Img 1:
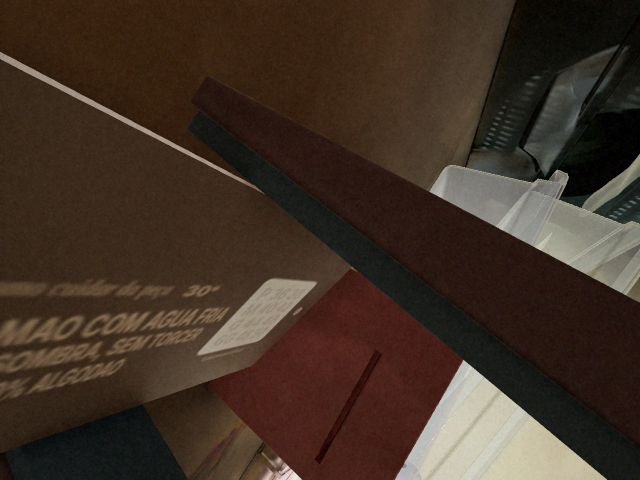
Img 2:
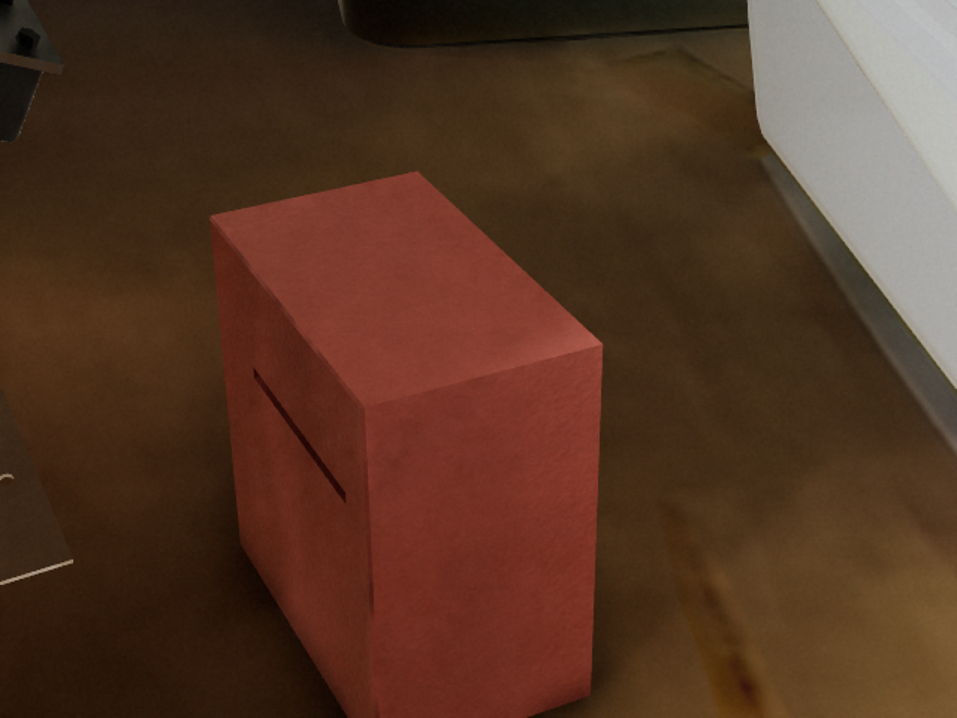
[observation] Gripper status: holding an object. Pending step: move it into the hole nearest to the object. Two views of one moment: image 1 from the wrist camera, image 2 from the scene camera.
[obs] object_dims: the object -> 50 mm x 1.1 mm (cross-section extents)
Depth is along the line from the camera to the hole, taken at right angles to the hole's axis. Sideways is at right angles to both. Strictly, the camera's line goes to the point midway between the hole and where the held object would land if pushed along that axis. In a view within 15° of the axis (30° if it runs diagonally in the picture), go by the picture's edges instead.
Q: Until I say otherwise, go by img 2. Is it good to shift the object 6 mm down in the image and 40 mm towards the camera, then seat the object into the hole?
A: No. Roll the object 17° counterclockwise, as seen from its rear end. Then make that move, and push it straight in.
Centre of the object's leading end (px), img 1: (307, 308)
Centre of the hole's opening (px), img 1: (347, 407)
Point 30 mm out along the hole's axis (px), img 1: (319, 438)
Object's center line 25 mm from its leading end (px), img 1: (255, 313)
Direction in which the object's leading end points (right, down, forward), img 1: [0.40, 0.15, 0.90]
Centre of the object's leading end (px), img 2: (36, 472)
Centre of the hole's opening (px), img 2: (297, 432)
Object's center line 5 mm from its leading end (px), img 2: (13, 479)
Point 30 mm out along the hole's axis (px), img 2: (154, 470)
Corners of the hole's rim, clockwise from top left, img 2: (253, 366), (345, 493), (346, 505), (254, 377)
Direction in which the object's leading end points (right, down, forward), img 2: [0.89, -0.26, 0.38]
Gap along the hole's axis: 47 mm
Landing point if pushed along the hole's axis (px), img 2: (243, 418)
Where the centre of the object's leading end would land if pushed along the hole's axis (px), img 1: (353, 304)
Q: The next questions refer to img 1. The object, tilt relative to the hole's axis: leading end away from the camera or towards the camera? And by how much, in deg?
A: 1° towards
